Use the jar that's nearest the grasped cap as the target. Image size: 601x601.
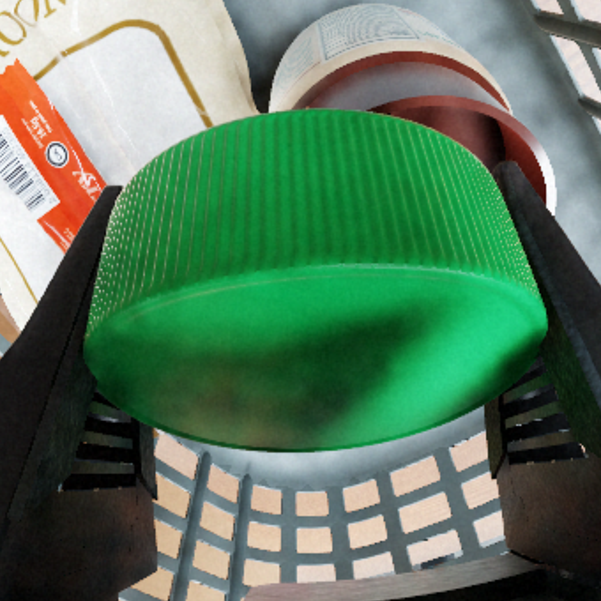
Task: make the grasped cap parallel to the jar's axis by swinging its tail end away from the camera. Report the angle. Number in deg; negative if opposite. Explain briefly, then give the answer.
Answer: Leading end at [309, 263]
20 mm back along its center line: [317, 368]
If it were straight, that would be at [313, 346]
The difference has a component of 26.5 px away from the camera
At about 4.6 px/mm, that's 26.5 / 4.6 = 5.8 mm
Its tail end leans asin(5.8 / 20) = 17° that way, so its leading end points towards the camera
Answer: -17

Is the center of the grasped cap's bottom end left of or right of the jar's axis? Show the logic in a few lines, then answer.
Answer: Leading end at [309, 263], jar at [420, 234]
Gap along the axis ≈ 12.3 mm
Pushed straight on, it lands at [307, 224]
Its miss has a component of 108.6 px left
Scale that way ≈ 5.21 px/mm
Offset = 108.6 / 5.21 = 20.8 mm
Answer: left

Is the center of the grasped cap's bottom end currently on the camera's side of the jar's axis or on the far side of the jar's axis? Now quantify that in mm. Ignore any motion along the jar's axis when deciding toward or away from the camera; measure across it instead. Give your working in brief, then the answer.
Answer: Leading end at [309, 263], jar at [420, 234]
Gap along the axis ≈ 12.3 mm
Pushed straight on, it lands at [307, 224]
Its miss has a component of 34.6 px towards the camera
Scale that way ≈ 4.19 px/mm
Offset = 34.6 / 4.19 = 8.3 mm
Answer: 8.3 mm to the camera's side

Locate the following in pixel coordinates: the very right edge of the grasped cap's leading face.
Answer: [503, 220]

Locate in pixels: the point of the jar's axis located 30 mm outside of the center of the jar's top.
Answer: [460, 340]

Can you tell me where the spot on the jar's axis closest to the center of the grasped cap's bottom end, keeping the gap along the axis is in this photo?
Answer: [434, 272]
